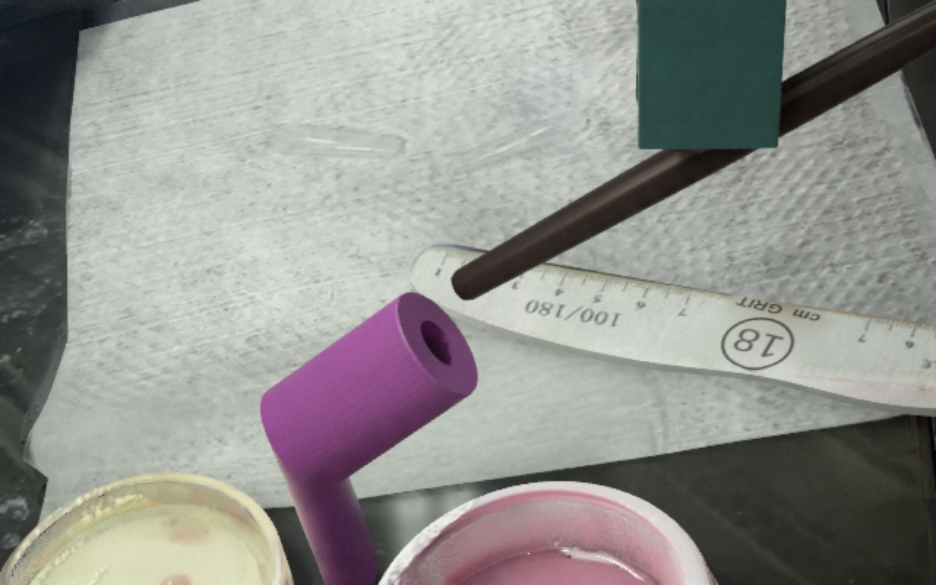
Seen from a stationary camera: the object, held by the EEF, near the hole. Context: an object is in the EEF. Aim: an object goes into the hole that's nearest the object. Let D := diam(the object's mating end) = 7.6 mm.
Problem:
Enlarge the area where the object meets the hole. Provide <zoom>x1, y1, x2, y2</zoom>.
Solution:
<zoom>380, 180, 590, 390</zoom>
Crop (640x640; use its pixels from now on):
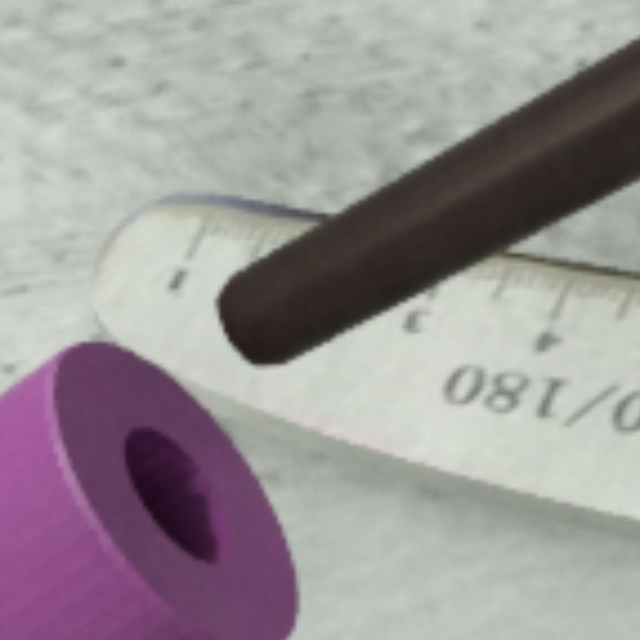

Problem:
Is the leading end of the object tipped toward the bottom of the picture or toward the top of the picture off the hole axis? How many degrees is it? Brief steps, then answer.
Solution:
Leading end at [233, 333]
20 mm back along its center line: [495, 188]
If it were straight, that would be at [476, 162]
The difference has a component of 32.4 px toward the bottom of the picture
At about 16.2 px/mm, that's 32.4 / 16.2 = 2.0 mm
Its rear end leans asin(2.0 / 20) = 6° that way, so its leading end points toward the top of the picture
Answer: Up, 6 degrees

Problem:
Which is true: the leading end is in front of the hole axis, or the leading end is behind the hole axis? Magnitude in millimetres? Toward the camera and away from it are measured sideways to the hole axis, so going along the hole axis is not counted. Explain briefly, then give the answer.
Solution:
Leading end at [233, 333], hole at [177, 495]
Gap along the axis ≈ 6.7 mm
Pushed straight in, it lands at [154, 388]
Its miss has a component of 42.2 px away from the viewer
Scale that way ≈ 6.73 px/mm
Offset = 42.2 / 6.73 = 6.3 mm
Answer: Behind, 6.3 mm

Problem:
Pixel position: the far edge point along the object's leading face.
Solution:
[249, 322]

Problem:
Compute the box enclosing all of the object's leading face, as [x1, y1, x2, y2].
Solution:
[204, 289, 262, 376]

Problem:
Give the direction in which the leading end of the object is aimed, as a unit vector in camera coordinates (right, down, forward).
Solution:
[-0.81, 0.45, 0.39]

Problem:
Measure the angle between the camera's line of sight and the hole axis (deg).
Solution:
65 degrees

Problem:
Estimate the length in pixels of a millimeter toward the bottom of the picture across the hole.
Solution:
16.0
